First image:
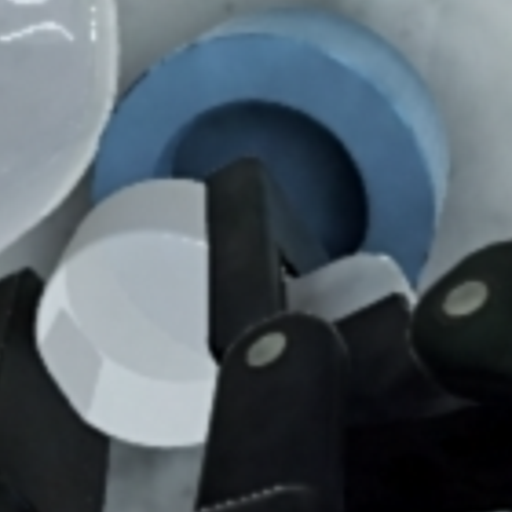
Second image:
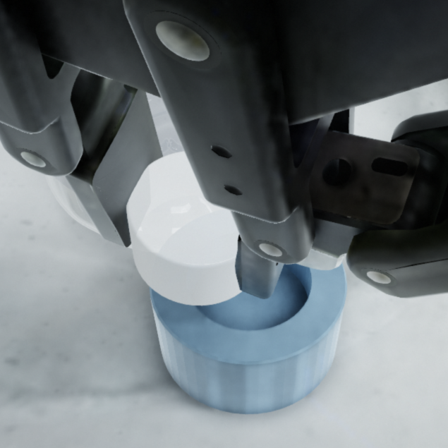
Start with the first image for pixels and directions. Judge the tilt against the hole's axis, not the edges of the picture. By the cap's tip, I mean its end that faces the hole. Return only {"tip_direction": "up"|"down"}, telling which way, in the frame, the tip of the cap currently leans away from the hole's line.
{"tip_direction": "up"}
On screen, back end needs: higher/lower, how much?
Higher, 2.5°
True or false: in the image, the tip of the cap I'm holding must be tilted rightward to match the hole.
True
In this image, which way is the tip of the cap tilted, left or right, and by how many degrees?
Left, 9.6 degrees
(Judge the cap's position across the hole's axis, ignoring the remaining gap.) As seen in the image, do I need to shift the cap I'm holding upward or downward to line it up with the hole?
upward
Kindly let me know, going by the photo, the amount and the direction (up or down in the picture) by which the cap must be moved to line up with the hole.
Up, 8.3 mm
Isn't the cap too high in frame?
No
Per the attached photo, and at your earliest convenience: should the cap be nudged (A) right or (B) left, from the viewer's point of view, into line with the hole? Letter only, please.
A
